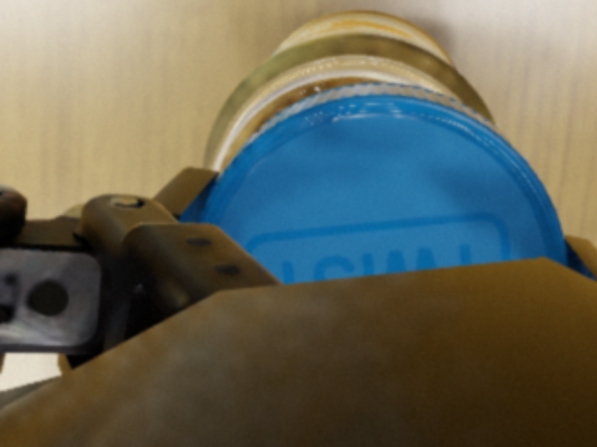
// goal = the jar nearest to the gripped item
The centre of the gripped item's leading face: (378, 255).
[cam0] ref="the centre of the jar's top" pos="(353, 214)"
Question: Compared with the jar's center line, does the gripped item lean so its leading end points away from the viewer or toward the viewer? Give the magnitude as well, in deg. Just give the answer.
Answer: 4° away

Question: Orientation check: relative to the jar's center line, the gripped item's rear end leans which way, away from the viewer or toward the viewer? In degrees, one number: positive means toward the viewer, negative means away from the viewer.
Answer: 4

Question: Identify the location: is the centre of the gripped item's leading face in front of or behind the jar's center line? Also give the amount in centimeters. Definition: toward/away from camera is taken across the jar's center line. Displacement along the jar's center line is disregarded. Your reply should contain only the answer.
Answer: 0.6 cm behind

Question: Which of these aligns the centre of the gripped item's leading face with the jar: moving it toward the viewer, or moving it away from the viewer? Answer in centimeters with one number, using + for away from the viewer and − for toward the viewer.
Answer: -0.6

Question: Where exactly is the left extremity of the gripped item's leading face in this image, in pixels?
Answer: (202, 252)

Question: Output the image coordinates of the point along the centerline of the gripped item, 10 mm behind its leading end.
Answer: (378, 270)

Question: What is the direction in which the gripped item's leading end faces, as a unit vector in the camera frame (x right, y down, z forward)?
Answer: [-0.04, -0.13, 0.99]

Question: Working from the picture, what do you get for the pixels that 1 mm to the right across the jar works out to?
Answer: 4.6

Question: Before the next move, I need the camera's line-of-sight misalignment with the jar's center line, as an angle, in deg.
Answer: 17

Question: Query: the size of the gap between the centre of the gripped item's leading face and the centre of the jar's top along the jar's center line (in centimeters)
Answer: 1.0

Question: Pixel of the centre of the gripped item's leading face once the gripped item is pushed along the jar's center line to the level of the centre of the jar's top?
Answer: (378, 240)

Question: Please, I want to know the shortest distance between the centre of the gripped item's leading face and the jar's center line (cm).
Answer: 0.8
